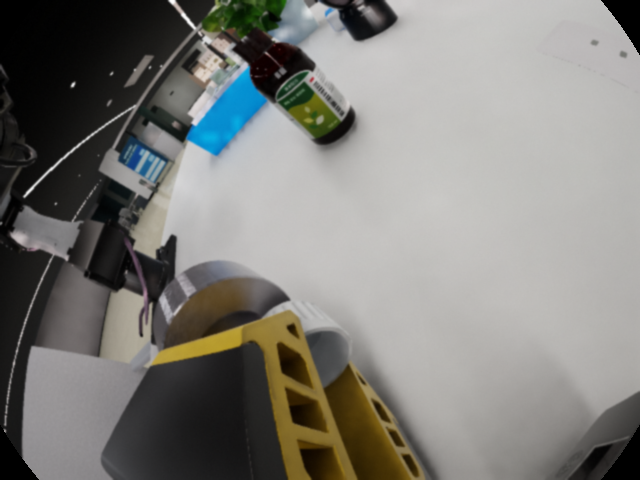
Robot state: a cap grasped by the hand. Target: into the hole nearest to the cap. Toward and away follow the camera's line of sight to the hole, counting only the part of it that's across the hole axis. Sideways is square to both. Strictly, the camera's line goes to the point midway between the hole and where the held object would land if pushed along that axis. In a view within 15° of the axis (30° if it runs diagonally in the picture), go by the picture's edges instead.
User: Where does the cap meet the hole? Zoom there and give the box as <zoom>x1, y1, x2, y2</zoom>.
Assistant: <zoom>140, 190, 370, 420</zoom>
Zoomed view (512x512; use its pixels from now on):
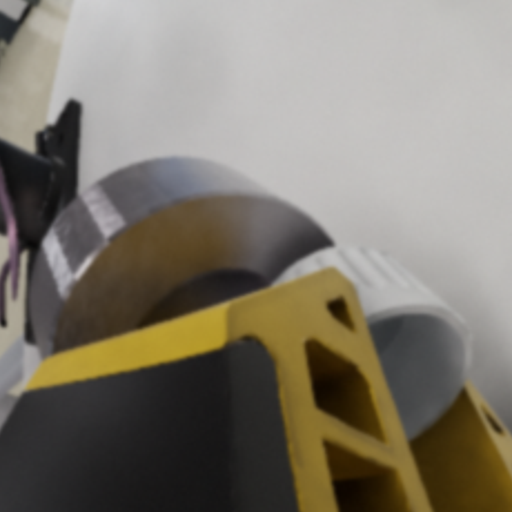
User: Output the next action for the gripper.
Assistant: Tilt the cap's tail end 13 degrees up in the image and 5 degrees away from the camera, pivoting on its leading end. Shift the cap 18.2 mm down in the image and 9.6 mm towards the camera. Then guide it straight in.
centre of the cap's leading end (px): (334, 316)
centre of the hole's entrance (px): (217, 353)
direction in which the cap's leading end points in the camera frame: [-0.47, -0.25, 0.85]
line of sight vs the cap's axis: 41 degrees
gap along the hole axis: 4.1 mm
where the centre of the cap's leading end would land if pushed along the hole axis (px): (320, 305)
